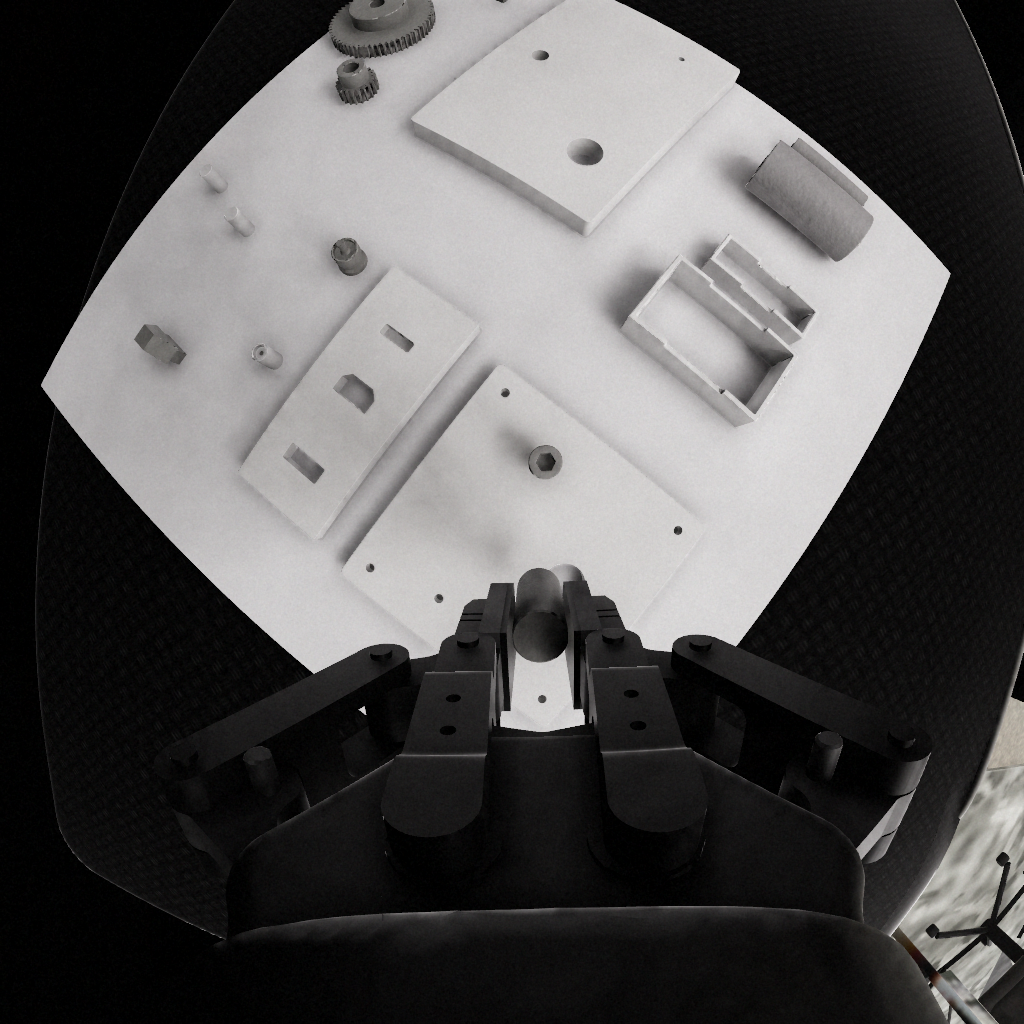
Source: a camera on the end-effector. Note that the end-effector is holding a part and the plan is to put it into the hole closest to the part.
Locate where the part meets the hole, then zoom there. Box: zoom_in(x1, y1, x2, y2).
zoom_in(450, 500, 630, 680)
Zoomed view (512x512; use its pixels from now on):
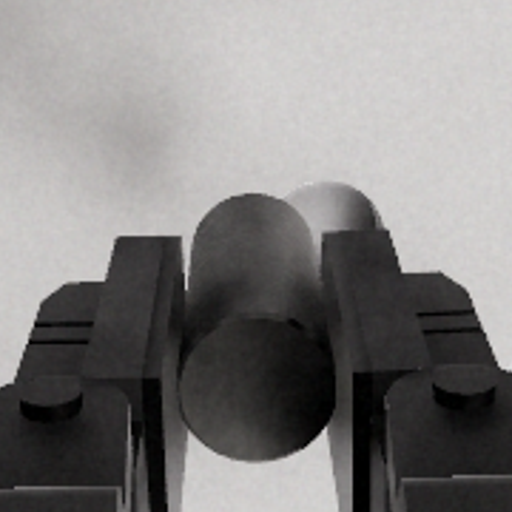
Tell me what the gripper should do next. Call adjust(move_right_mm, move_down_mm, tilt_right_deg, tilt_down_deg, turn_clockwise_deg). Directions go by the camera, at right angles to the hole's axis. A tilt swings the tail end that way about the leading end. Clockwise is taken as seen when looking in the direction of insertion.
adjust(11.2, 2.1, 2, -6, 0)
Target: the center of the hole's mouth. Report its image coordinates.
[325, 240]
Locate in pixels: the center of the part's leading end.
[252, 251]
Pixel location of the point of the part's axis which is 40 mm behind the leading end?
[255, 358]
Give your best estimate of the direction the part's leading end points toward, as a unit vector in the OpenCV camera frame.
[0.04, -0.13, 0.99]
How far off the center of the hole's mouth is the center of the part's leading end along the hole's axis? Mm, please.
Hard to tell when looking along the axis: roughly 13 to 36 mm. A side view would help.
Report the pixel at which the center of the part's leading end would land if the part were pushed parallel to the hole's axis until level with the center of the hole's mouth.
[246, 225]
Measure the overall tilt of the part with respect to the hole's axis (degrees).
6°
